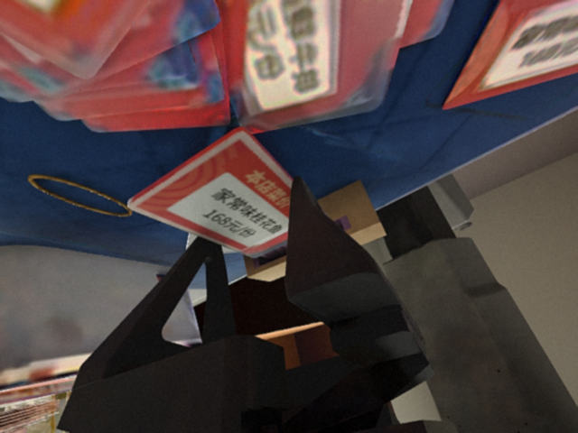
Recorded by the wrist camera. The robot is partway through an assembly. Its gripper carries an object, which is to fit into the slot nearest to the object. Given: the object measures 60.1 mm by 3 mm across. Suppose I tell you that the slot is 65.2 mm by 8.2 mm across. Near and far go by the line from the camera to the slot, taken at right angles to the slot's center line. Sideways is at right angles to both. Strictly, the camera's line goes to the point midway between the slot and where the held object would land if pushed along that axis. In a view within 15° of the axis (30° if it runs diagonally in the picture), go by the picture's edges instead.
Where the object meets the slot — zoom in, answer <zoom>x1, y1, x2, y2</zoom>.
<zoom>180, 70, 470, 360</zoom>
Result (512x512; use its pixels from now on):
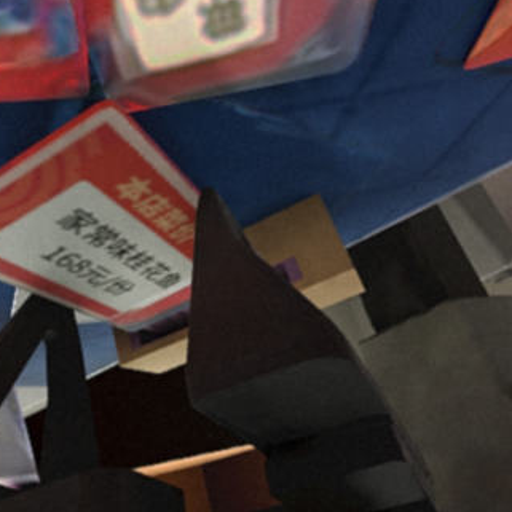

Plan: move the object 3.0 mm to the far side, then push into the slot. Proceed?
No. That move goes the wrong way. Tilt the object's rear end 2.6° toward the bottom of the picture and 3.6° to the near side, pivoting on its leading end. Shift the object 3.0 mm to the near side. Then push it straight in.

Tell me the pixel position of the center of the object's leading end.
(195, 299)

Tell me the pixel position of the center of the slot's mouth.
(209, 306)

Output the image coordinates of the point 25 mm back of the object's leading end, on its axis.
(161, 277)

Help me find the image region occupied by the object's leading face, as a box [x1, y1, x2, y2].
[131, 262, 266, 332]

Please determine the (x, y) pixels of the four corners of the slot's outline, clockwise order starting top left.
(137, 327), (283, 262), (291, 282), (141, 345)

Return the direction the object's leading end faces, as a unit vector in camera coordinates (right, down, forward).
[0.46, 0.36, 0.82]

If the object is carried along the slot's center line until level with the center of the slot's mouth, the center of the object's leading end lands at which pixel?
(203, 303)

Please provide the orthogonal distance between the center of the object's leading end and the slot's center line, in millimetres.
3.0
